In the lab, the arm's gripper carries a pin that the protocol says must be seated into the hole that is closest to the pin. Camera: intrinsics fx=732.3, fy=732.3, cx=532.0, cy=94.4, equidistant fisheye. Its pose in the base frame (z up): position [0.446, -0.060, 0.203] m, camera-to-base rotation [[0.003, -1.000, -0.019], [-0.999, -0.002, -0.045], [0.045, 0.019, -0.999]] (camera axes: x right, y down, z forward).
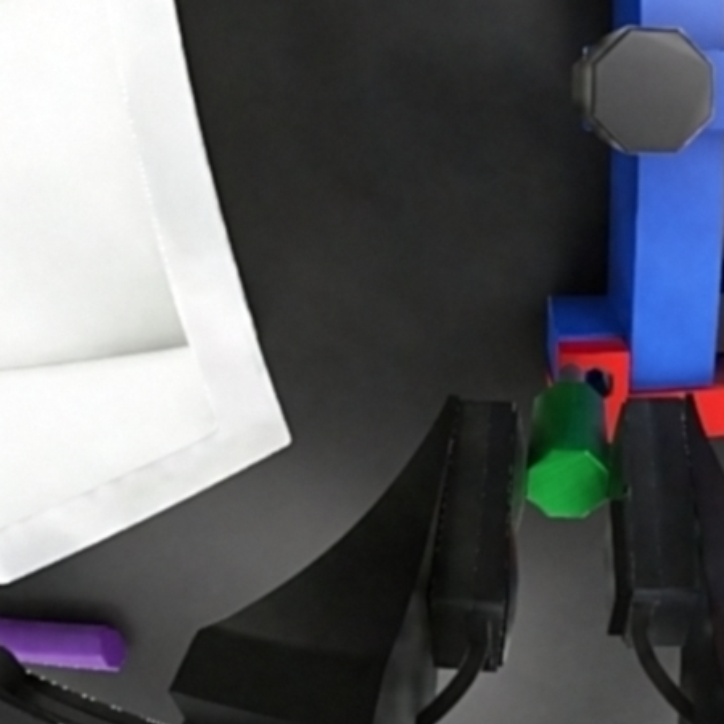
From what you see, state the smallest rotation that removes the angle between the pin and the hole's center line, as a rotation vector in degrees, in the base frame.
[6, 0, 0]
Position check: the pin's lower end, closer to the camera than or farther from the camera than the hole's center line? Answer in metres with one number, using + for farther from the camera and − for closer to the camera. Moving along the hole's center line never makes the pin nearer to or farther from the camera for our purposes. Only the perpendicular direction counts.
-0.0064
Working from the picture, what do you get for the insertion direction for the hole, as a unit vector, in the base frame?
[0.00, 0.00, -1.00]
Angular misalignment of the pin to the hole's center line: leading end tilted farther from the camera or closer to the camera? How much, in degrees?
2 deg farther
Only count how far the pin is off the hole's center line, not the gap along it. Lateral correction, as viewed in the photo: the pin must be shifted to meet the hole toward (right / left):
Right
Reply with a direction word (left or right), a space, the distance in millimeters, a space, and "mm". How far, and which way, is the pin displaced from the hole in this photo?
left 4.1 mm
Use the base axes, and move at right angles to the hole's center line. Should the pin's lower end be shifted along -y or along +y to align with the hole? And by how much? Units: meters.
0.0056 m -y
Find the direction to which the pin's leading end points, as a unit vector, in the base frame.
[0.00, -0.11, -0.99]
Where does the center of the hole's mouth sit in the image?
[594, 384]
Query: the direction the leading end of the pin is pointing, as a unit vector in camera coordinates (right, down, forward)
[0.06, -0.02, 1.00]
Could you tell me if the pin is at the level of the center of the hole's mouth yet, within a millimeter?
yes
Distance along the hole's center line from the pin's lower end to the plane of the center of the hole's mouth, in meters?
0.0006 m
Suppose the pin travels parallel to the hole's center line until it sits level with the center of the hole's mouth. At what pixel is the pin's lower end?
[570, 365]
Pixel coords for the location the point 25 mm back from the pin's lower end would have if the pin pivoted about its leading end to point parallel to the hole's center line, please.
[583, 413]
